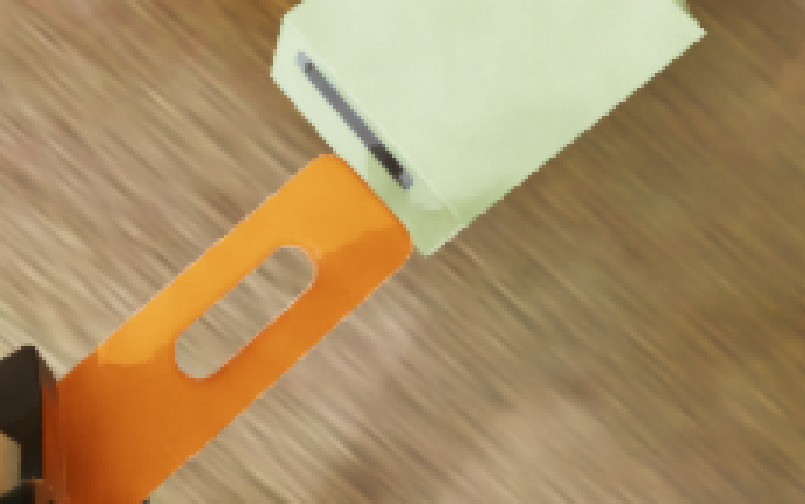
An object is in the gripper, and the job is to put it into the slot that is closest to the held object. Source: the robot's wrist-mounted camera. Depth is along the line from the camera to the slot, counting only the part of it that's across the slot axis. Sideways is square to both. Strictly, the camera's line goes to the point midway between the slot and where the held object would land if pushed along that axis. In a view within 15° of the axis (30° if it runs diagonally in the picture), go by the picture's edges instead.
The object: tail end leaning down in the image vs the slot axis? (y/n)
yes
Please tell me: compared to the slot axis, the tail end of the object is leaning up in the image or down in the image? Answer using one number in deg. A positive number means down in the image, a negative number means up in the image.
4
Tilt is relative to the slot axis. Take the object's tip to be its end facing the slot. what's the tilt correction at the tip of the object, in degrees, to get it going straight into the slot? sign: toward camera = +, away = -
+5°
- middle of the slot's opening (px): x=352, y=119
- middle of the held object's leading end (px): x=374, y=195
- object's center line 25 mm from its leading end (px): x=255, y=302
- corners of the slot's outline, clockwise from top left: x=307, y=58, x=404, y=169, x=396, y=180, x=303, y=73
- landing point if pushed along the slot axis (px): x=402, y=173
